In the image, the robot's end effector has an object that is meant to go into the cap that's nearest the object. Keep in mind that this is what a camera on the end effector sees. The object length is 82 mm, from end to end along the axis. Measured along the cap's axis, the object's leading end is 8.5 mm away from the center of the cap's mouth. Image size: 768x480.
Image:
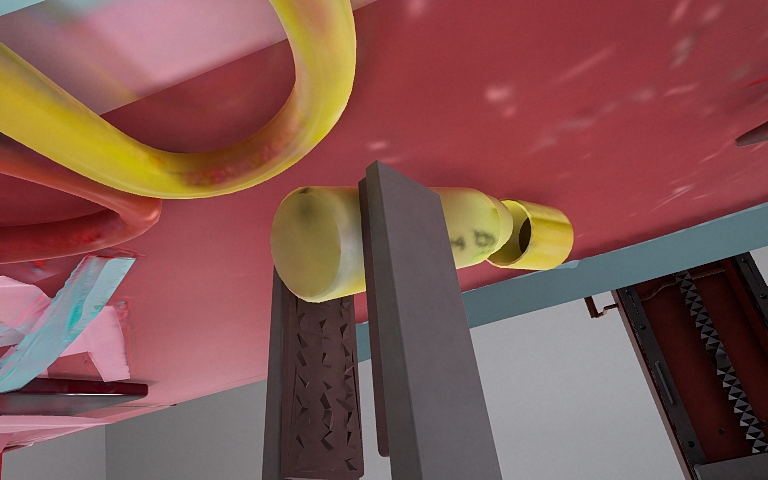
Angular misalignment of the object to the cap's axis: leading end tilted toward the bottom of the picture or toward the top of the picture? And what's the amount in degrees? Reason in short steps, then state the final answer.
Leading end at x=488, y=223
50 mm back along its center line: x=398, y=234
If it were straight, that would be at x=372, y=206
The difference has a component of 23.7 px toward the bottom of the picture
At about 3.82 px/mm, that's 23.7 / 3.82 = 6.2 mm
Its tail end leans asin(6.2 / 50) = 7° that way, so its leading end points toward the top of the picture
Answer: Up, 7 degrees
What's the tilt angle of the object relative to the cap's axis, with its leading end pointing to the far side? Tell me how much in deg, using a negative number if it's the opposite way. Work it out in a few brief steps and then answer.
Leading end at x=488, y=223
50 mm back along its center line: x=398, y=234
If it were straight, that would be at x=372, y=206
The difference has a component of 25.2 px to the near side
At about 2.46 px/mm, that's 25.2 / 2.46 = 10.2 mm
Its tail end leans asin(10.2 / 50) = 12° that way, so its leading end points to the far side
Answer: +12
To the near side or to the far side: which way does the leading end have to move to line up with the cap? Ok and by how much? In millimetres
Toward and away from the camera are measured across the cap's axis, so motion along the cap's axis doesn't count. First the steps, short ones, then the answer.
Leading end at x=488, y=223, cap at x=504, y=232
Gap along the axis ≈ 8.5 mm
Pushed straight in, it lands at x=504, y=226
Its miss has a component of 1.2 px to the far side
Scale that way ≈ 2.4 px/mm
Offset = 1.2 / 2.4 = 0.5 mm
Answer: Near side, 0.5 mm
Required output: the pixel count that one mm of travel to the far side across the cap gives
2.4
